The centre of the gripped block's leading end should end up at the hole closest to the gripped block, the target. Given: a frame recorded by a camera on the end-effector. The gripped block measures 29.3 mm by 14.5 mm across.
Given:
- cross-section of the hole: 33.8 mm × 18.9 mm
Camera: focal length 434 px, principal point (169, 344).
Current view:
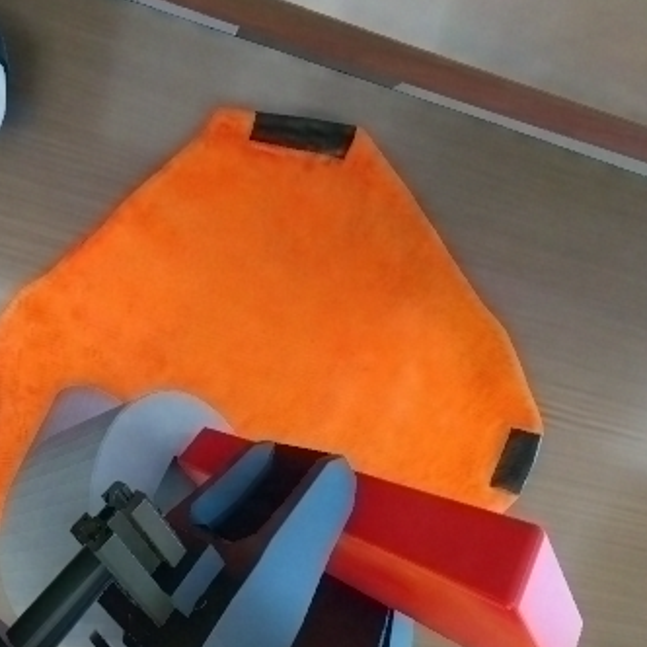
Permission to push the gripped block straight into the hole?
No. Swing the gripped block's rear end 24 degrees toward the top of the picture and 16 degrees further from the camera, pivoting on its leading end. Roll it 4 degrees clockwise, as seen from its rear end. Move the gripped block 11.0 mm toward the bottom of the picture and 4.2 mm nearer to the camera. Then push it straight in.

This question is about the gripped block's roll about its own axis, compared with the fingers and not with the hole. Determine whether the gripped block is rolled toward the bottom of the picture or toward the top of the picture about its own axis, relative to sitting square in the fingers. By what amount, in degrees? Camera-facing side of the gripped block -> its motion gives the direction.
5 degrees down

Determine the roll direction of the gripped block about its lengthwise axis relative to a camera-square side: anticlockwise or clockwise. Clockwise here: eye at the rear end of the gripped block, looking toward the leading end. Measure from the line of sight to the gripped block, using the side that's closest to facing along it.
Clockwise

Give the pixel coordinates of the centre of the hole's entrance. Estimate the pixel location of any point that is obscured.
(195, 512)

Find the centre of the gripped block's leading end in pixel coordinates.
(213, 471)

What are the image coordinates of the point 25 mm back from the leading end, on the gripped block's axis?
(269, 495)

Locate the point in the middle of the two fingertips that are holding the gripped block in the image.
(348, 513)

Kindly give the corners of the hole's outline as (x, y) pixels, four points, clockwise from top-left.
(175, 453), (233, 522), (217, 573), (151, 500)

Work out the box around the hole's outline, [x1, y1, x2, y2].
[151, 453, 233, 573]

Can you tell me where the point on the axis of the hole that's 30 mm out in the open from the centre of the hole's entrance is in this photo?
(275, 497)

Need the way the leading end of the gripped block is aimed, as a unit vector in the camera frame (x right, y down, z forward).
[-0.53, -0.02, 0.85]

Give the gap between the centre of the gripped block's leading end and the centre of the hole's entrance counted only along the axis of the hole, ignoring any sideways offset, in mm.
7.4

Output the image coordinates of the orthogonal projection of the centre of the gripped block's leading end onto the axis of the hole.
(213, 508)

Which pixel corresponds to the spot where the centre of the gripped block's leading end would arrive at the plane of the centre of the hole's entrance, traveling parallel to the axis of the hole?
(196, 475)

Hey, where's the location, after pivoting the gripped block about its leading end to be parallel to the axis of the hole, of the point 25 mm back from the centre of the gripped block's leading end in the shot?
(279, 455)

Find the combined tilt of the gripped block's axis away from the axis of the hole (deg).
28
